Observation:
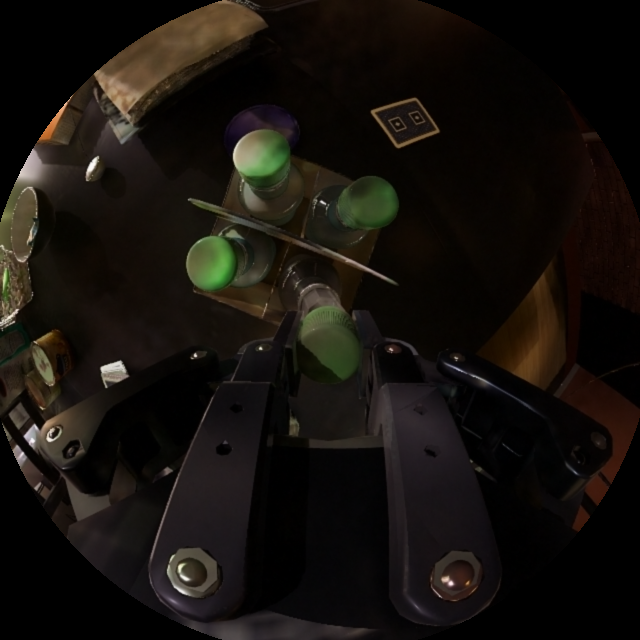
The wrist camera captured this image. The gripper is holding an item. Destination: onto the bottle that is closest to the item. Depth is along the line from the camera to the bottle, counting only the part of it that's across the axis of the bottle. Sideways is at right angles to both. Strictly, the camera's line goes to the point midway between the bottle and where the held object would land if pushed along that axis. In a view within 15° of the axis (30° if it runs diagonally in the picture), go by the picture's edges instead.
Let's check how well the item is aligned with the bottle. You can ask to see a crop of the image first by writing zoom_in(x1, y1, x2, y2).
zoom_in(270, 290, 370, 390)
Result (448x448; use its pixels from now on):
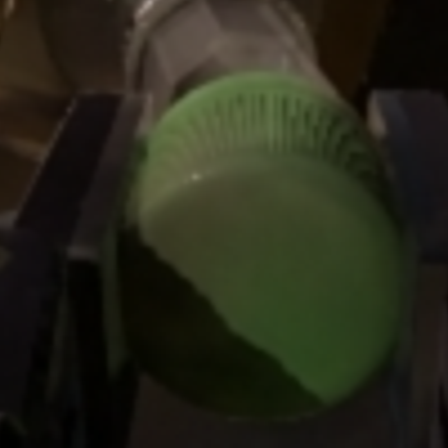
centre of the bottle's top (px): (246, 122)
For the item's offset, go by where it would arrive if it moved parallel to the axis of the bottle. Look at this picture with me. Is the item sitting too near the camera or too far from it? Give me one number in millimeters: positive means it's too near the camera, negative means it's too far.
-4 mm
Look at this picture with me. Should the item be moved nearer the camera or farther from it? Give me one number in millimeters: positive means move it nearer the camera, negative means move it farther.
+4 mm
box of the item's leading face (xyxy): [137, 70, 385, 299]
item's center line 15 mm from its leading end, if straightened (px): (292, 255)
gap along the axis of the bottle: 9 mm
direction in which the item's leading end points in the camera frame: [0.03, -0.34, 0.94]
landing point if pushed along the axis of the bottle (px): (247, 160)
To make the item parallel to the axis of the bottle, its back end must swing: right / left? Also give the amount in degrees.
9.4° right
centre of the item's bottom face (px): (262, 190)
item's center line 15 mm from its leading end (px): (262, 258)
